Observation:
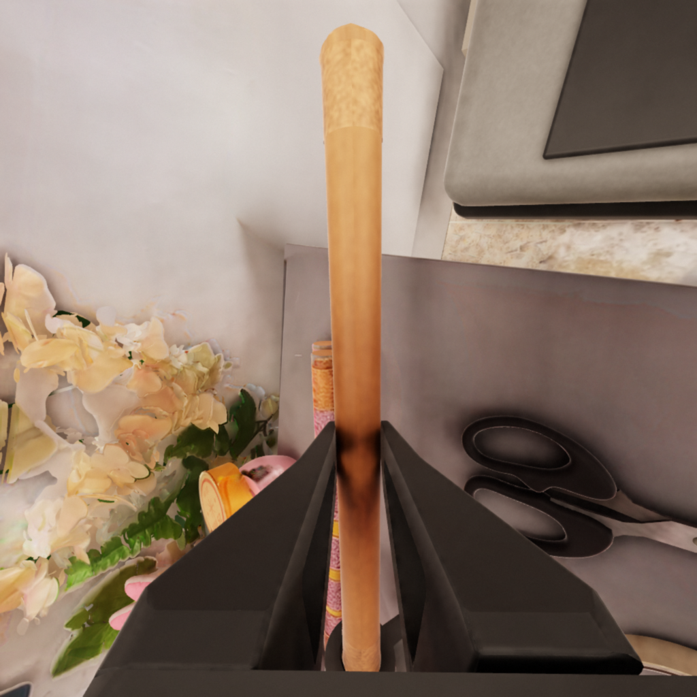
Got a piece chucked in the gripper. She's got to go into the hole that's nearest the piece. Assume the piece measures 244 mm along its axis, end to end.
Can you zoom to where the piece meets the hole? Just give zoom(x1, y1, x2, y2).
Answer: zoom(280, 527, 450, 697)
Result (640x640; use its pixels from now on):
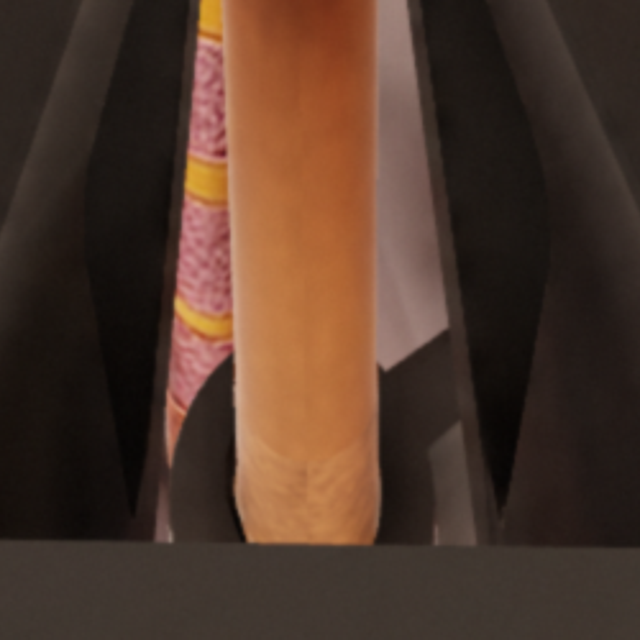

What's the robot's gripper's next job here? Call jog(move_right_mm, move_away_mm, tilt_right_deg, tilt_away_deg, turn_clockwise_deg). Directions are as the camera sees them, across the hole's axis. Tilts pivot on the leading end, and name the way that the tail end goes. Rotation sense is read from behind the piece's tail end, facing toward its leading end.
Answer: jog(-0.8, 2.1, 0, 1, 0)

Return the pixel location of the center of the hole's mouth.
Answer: x=301, y=481

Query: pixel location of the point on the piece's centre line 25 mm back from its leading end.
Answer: x=305, y=356

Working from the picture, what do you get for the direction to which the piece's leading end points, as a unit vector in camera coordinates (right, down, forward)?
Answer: [0.02, 0.97, 0.23]

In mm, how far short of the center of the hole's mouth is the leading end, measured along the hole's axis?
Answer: 1 mm

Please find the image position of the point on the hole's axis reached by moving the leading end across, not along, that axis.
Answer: x=301, y=478
